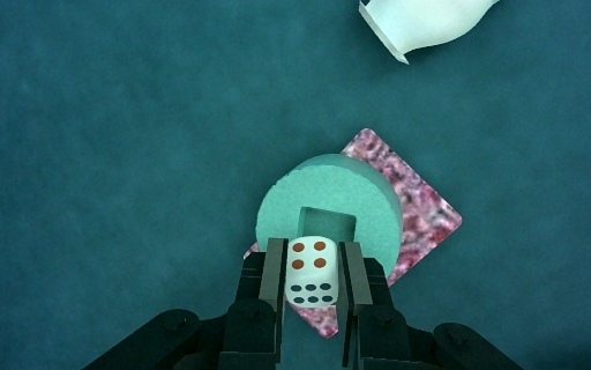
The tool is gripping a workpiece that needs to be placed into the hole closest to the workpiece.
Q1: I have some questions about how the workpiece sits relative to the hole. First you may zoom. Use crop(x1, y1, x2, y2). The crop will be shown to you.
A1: crop(230, 150, 410, 330)
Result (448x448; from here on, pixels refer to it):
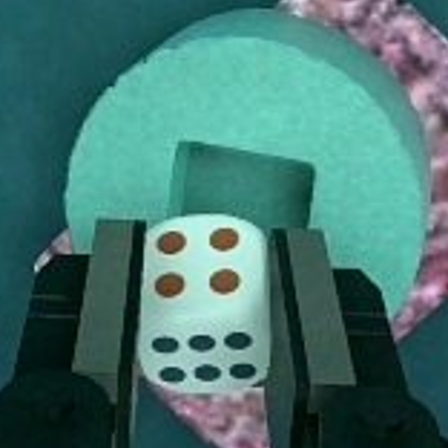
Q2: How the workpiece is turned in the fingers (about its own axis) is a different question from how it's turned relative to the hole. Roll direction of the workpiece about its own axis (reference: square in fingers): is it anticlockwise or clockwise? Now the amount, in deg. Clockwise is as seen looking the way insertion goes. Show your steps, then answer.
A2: Across its leading end, its midline runs from (145, 255) to (269, 249)
Square in the fingers, that would run from (144, 248) to (269, 256)
So it's rolled about 10° anticlockwise
Final answer: Anticlockwise, 10°
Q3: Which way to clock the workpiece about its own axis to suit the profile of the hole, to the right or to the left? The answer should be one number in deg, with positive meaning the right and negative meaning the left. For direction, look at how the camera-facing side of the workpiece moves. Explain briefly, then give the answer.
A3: Across its leading end, its midline runs from (145, 255) to (269, 249)
Matched to the hole, that would run from (144, 248) to (269, 256)
So it's rolled about 9° to the left
Final answer: 9
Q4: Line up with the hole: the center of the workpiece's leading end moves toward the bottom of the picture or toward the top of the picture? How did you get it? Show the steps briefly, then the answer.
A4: Leading end at (207, 252), hole at (237, 218)
Gap along the axis ≈ 22.0 mm
Pushed straight in, it lands at (238, 203)
Its miss has a component of 14.4 px toward the top of the picture
Scale that way ≈ 6.11 px/mm
Offset = 14.4 / 6.11 = 2.4 mm
Final answer: Down
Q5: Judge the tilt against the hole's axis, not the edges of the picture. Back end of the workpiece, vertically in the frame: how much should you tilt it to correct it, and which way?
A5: 29°, up
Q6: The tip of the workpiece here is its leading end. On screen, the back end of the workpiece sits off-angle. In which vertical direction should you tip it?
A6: Up
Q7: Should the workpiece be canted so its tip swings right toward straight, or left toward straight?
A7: Right
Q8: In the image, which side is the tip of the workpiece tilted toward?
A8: Left
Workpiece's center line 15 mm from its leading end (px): (203, 340)
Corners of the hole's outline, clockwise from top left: (175, 137), (317, 163), (298, 298), (160, 270)
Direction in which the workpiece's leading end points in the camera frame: [0.06, -0.68, 0.73]
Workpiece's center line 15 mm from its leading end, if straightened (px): (181, 292)
